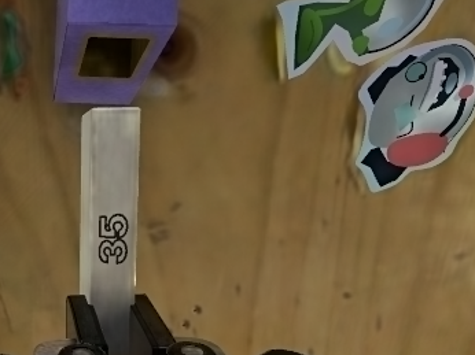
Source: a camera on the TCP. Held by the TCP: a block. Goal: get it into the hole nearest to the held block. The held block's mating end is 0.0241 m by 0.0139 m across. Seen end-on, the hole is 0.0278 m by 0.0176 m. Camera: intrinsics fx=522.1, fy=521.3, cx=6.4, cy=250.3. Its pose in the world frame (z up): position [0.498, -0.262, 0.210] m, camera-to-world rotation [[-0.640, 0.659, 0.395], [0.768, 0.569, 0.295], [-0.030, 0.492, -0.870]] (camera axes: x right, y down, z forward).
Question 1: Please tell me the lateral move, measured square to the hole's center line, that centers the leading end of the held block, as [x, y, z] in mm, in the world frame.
[1.2, 2.0, -3.3]
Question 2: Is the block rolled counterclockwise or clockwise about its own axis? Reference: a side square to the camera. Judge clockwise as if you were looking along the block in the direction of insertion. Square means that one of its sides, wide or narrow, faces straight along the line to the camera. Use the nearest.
Clockwise
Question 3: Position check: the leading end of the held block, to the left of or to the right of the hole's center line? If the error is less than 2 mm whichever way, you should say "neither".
neither
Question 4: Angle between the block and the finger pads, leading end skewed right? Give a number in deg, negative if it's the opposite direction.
0.4
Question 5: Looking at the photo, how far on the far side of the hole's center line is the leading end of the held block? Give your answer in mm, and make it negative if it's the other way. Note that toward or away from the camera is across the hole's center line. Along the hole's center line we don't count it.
-4.0
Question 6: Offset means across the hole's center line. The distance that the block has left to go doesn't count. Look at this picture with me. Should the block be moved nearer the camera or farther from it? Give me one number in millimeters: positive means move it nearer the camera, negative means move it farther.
-4.0 mm
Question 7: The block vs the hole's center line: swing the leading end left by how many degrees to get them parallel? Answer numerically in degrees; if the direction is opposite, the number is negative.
-0.8
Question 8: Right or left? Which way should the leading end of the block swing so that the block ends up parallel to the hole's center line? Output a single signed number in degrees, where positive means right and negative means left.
0.8
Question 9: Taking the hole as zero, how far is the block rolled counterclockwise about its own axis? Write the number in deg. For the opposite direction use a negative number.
-0.2
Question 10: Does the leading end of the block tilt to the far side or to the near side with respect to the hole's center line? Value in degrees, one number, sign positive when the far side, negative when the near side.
-14.3
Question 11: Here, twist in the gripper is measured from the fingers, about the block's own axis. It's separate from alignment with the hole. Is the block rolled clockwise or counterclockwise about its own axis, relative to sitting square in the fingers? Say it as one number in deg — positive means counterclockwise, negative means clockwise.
0.5
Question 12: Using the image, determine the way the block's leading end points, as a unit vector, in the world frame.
[-0.71, -0.62, -0.34]
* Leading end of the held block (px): x=109, y=111
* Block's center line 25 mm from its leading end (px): x=107, y=193
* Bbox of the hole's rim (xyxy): [78, 36, 150, 78]
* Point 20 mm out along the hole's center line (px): x=109, y=121
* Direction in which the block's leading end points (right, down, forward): [-0.01, -0.99, -0.17]
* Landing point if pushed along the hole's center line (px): x=111, y=53
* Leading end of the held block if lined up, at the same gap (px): x=109, y=115
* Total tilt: 14.3 degrees
